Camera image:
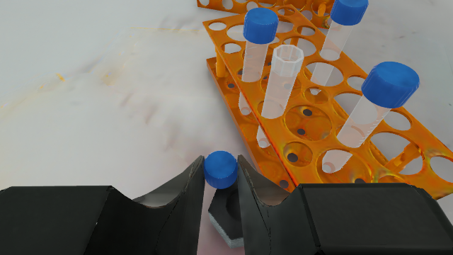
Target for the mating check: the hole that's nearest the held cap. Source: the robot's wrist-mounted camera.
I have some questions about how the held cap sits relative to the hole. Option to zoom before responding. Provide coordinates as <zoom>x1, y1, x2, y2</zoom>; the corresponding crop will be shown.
<zoom>150, 120, 280, 250</zoom>
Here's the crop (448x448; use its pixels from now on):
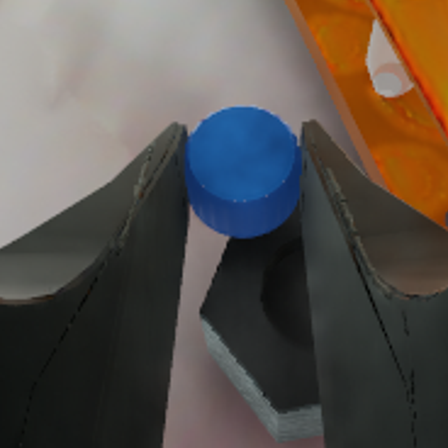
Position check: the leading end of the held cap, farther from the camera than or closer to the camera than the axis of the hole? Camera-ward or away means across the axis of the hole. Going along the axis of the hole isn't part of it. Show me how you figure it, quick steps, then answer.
Bottom at (243, 183), hole at (318, 289)
Gap along the axis ≈ 14.6 mm
Pushed straight in, it lands at (246, 215)
Its miss has a component of 73.2 px farther from the camera
Scale that way ≈ 4.92 px/mm
Offset = 73.2 / 4.92 = 14.9 mm
Answer: farther
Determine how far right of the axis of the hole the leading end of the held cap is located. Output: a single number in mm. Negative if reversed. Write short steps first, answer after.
Bottom at (243, 183), hole at (318, 289)
Gap along the axis ≈ 14.6 mm
Pushed straight in, it lands at (246, 215)
Its miss has a component of 73.6 px left
Scale that way ≈ 5.08 px/mm
Offset = 73.6 / 5.08 = 14.5 mm
Answer: -14.5
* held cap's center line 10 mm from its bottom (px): (242, 158)
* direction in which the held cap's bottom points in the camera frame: [0.01, 0.59, 0.80]
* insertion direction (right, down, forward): [0.01, 0.60, 0.80]
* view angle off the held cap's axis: 26 degrees
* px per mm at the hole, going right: 5.2
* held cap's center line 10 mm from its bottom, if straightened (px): (241, 158)
